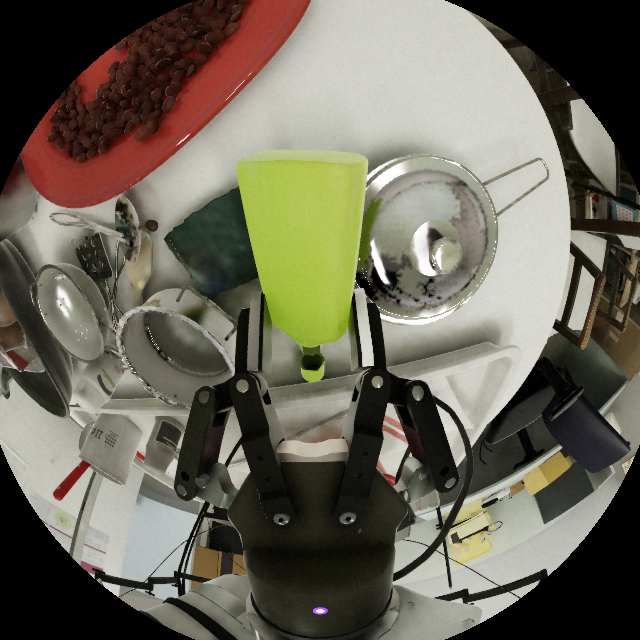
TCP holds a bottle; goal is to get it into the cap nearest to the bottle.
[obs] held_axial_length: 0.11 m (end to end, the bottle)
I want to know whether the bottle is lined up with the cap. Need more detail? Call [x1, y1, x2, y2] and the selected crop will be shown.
[230, 280, 370, 420]
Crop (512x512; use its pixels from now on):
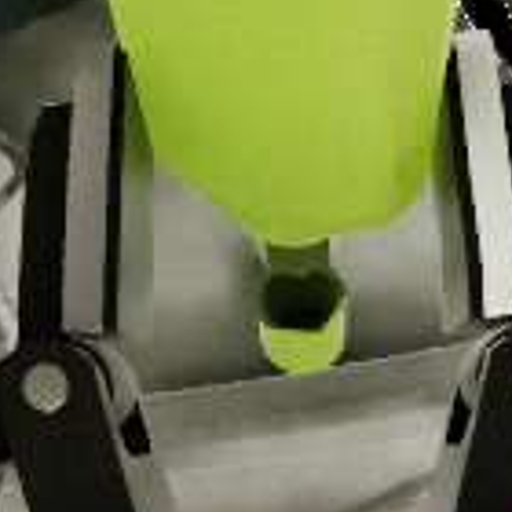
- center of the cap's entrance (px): [299, 297]
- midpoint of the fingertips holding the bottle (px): [284, 45]
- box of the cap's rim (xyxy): [260, 266, 338, 330]
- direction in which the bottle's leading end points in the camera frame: [0.01, 0.62, 0.79]
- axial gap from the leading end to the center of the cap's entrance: 29.9 mm
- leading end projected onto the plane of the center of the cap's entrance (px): [305, 332]
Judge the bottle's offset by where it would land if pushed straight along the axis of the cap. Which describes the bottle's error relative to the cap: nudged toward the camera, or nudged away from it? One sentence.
It's nudged toward the camera.
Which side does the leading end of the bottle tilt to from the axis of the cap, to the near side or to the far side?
far side
